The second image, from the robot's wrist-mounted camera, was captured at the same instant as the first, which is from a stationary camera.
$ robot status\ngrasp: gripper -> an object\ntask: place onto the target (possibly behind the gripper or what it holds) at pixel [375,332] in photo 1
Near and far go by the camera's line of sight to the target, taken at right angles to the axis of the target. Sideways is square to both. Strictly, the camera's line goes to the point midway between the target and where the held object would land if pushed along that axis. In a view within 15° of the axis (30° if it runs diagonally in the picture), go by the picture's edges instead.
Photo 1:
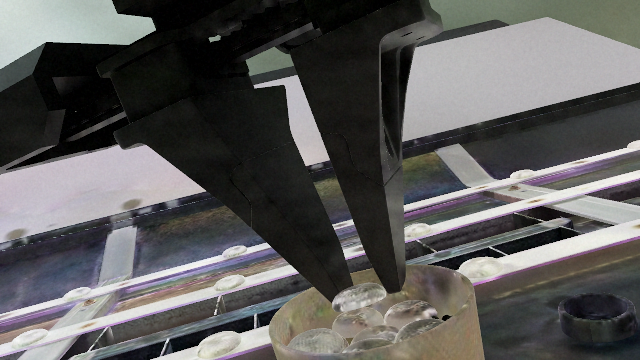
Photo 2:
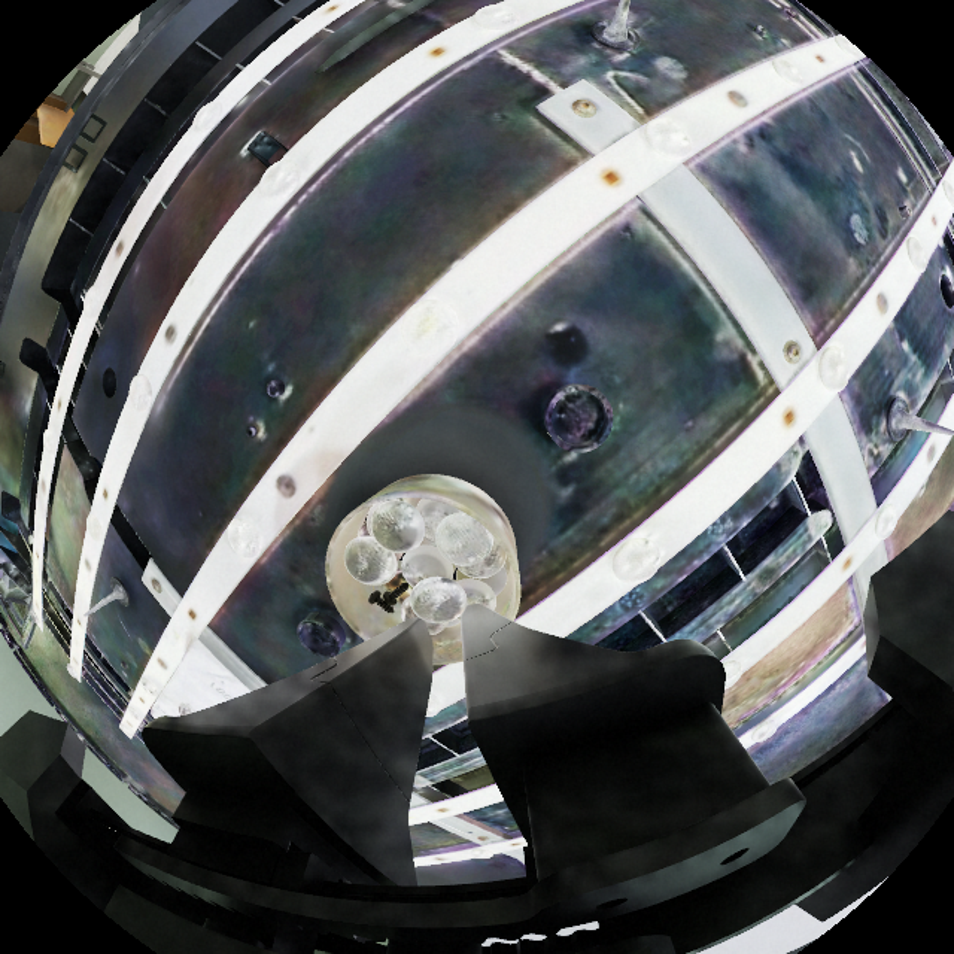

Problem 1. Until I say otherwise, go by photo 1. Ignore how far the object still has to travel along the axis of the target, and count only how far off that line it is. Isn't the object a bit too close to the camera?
No
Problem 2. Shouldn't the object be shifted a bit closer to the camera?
Yes
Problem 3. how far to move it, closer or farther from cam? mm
closer, 6 mm
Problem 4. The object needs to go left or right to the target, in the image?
Right
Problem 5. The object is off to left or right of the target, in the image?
Left
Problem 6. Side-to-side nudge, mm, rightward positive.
2 mm
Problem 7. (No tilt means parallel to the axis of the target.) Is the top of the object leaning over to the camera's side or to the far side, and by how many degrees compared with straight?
To the far side, 11 degrees.
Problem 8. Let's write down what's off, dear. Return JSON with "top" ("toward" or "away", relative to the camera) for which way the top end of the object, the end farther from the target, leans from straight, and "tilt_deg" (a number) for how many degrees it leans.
{"top": "away", "tilt_deg": 11}
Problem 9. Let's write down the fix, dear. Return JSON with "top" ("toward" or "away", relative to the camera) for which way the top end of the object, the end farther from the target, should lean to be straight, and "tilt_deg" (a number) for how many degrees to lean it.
{"top": "toward", "tilt_deg": 11}
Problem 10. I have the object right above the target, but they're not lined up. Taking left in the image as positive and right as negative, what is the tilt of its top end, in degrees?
4°
